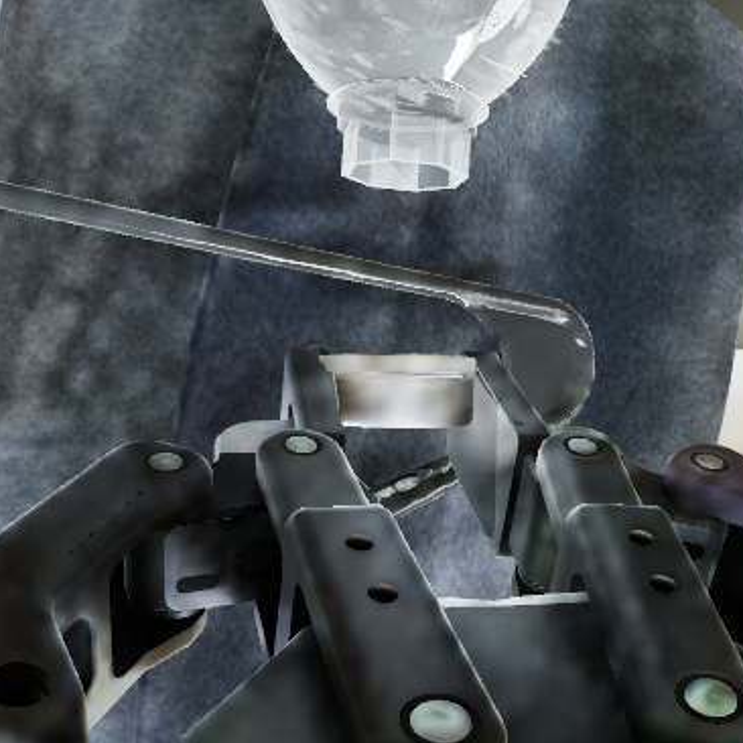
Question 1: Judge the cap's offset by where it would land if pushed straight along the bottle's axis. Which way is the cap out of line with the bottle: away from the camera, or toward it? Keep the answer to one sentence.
It is out of line away from the camera.
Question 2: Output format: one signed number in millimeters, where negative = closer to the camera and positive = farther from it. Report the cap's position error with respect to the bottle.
4
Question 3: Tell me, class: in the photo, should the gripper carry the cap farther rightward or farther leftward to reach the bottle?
It should carry it farther leftward.
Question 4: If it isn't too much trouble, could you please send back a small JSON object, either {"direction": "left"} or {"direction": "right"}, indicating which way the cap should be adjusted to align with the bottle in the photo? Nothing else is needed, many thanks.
{"direction": "left"}
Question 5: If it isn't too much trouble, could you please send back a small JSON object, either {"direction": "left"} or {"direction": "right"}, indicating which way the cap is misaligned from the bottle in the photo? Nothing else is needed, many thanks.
{"direction": "right"}
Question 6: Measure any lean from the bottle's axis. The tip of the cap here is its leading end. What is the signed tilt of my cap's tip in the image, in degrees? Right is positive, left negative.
-4°
